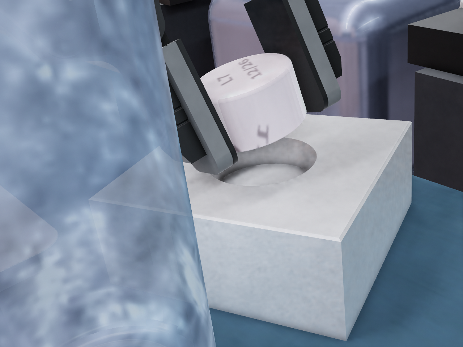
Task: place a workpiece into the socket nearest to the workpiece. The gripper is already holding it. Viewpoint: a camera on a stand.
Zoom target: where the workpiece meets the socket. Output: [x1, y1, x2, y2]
[150, 50, 340, 240]
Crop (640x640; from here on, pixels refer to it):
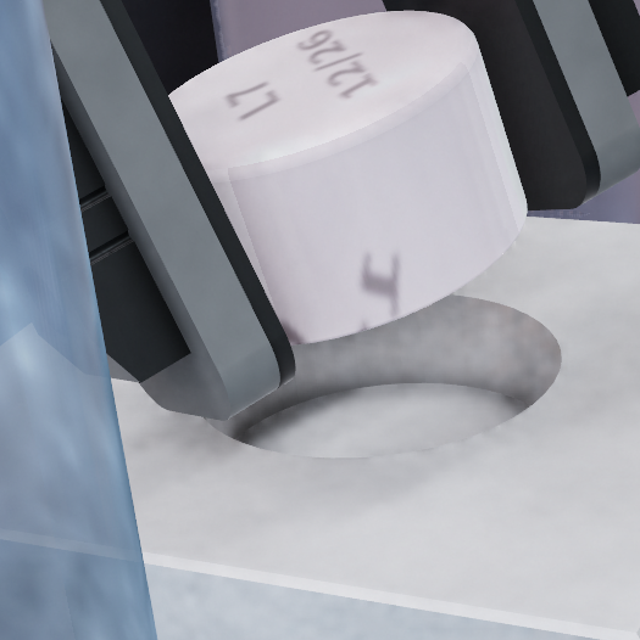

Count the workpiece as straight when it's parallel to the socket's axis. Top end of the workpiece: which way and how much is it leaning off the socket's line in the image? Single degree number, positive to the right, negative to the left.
-11.2°

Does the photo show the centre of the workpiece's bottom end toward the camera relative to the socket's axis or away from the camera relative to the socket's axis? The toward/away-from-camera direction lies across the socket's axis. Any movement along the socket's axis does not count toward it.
toward

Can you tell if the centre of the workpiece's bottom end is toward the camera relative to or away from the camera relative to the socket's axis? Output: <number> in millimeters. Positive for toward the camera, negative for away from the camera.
4.1

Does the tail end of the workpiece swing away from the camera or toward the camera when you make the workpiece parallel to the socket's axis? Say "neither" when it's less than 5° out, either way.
neither

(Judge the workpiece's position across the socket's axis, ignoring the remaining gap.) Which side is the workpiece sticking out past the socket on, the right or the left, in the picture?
left
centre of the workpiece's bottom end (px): [356, 255]
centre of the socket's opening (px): [376, 369]
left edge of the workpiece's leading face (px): [189, 306]
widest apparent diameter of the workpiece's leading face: 355 px
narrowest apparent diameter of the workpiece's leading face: 141 px
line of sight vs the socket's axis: 64.4°
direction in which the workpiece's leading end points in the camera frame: [0.32, 0.83, 0.45]

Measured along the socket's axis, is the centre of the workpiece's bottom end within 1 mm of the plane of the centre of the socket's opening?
no
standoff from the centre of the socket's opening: 13.6 mm
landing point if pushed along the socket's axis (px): [371, 388]
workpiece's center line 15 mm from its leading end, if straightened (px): [337, 97]
